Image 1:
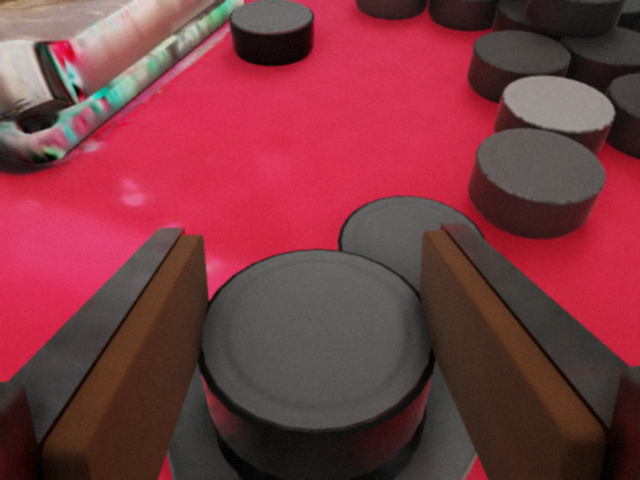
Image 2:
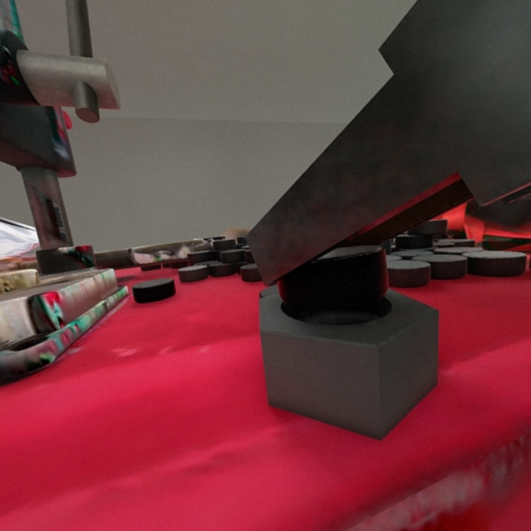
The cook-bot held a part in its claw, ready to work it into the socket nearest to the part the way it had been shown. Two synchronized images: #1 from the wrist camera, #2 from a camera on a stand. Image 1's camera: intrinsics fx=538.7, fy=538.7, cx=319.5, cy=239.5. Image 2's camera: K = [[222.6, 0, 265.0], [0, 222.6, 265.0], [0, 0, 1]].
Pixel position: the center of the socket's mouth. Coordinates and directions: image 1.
[318, 393]

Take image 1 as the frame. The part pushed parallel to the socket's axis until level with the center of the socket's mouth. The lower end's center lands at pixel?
[317, 392]

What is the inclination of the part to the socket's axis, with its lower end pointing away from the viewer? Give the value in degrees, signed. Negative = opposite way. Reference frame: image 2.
-2

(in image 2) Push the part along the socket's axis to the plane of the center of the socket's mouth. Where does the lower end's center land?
[331, 302]

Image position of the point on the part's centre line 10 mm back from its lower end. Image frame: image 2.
[327, 264]

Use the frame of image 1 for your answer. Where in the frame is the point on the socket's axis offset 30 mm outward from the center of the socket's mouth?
[318, 272]

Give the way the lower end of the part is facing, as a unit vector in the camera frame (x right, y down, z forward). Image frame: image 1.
[0.00, 0.76, 0.65]

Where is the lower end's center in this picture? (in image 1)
[317, 382]

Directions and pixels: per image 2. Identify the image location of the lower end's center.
[331, 293]

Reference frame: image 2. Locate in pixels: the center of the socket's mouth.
[332, 302]

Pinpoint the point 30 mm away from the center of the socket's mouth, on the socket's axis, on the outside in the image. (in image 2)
[327, 213]

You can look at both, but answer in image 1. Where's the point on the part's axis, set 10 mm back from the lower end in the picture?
[316, 342]

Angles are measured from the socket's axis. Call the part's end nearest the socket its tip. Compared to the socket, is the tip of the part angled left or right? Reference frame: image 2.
Right.

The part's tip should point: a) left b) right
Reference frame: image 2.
a

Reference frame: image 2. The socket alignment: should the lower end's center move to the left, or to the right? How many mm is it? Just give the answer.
0 mm
